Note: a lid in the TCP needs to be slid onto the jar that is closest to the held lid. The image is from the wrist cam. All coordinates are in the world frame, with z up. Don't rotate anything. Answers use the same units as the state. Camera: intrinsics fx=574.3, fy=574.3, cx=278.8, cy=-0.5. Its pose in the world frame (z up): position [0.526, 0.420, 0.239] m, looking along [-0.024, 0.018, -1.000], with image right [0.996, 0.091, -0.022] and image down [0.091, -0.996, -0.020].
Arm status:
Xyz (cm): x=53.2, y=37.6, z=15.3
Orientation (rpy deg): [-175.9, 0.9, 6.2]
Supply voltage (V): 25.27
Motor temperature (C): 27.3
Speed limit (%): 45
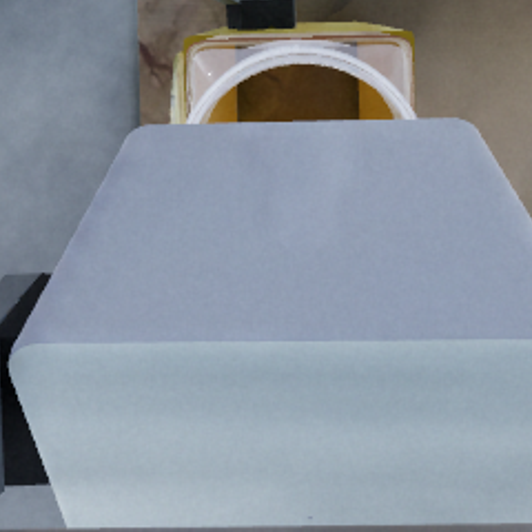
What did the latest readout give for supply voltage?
25.27 V
